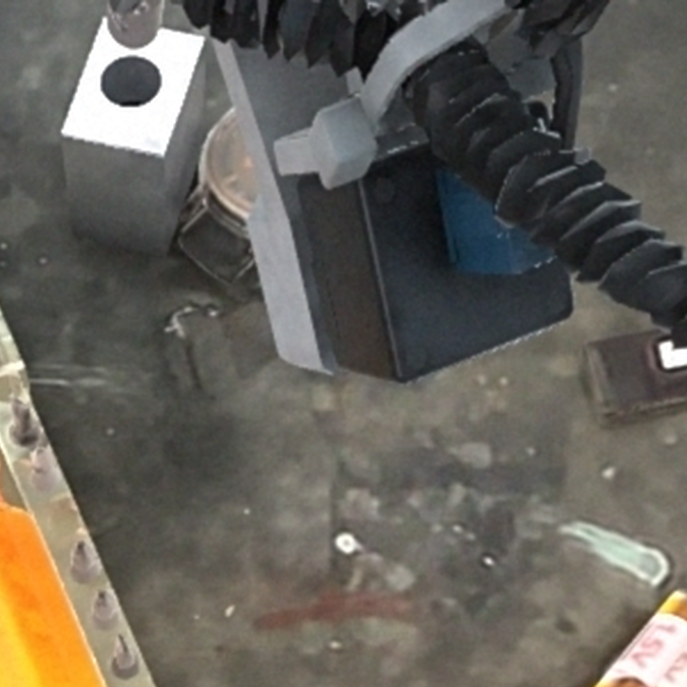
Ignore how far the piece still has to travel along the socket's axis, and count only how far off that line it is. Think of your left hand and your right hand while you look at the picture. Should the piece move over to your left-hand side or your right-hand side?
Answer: It should move over to the left-hand side.

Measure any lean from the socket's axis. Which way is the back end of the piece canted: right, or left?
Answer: It's canted right.

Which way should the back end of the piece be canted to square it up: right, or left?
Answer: It should be canted left.

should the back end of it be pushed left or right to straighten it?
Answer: left

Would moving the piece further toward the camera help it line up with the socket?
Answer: No

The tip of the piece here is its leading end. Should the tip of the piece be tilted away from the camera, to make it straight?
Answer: No
